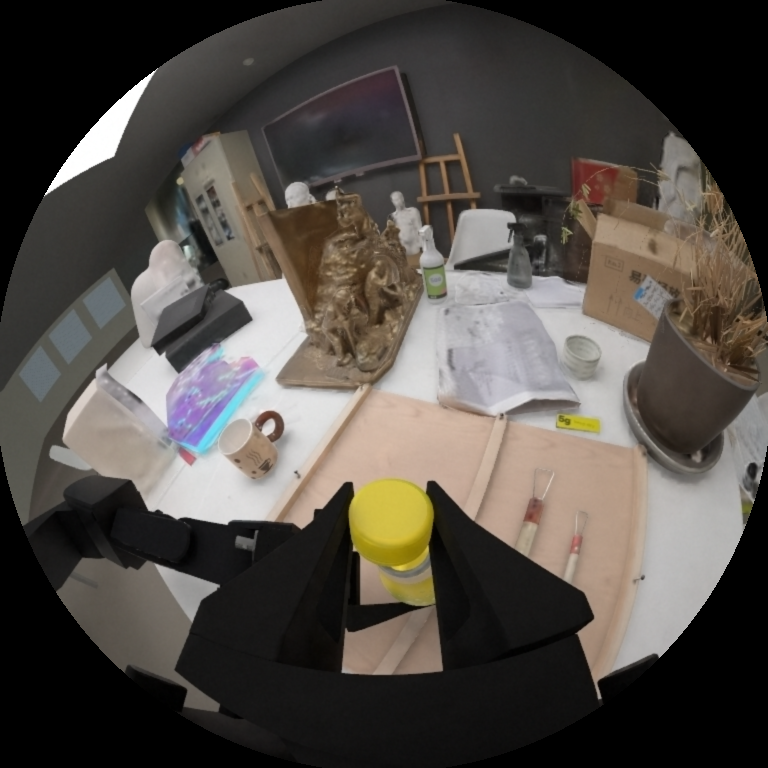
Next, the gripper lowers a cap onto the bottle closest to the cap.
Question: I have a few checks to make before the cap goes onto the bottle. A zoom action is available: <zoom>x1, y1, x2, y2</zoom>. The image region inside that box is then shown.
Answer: <zoom>350, 490, 500, 640</zoom>
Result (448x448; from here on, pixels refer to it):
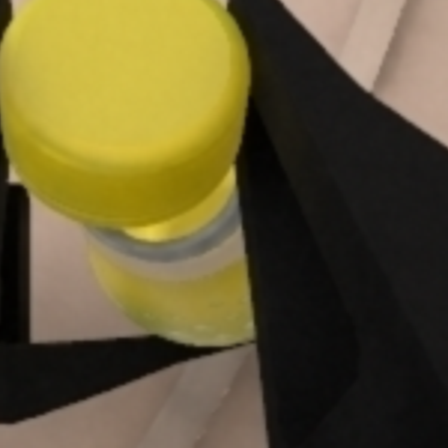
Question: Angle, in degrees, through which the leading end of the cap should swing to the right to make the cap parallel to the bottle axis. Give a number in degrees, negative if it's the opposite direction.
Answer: 12
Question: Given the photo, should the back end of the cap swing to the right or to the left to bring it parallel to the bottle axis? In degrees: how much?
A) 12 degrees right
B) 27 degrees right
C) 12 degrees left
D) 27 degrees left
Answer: C
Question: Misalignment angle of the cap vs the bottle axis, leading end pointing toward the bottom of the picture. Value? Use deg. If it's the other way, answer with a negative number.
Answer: 14
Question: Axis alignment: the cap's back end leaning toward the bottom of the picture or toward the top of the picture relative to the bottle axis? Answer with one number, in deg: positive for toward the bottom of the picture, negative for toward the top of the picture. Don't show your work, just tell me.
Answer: -14
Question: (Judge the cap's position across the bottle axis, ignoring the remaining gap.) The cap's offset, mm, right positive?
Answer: -3.3 mm
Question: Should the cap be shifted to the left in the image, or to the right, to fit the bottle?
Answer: It should be shifted to the right.
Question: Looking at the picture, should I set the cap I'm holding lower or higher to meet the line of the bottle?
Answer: lower
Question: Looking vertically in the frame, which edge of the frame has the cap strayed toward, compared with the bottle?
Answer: The top edge
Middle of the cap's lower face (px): (122, 125)
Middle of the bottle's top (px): (156, 165)
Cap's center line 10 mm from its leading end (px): (122, 88)
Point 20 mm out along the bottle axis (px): (126, 136)
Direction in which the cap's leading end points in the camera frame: [0.01, 0.86, 0.51]
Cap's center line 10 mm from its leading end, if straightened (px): (104, 107)
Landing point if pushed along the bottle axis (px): (131, 135)
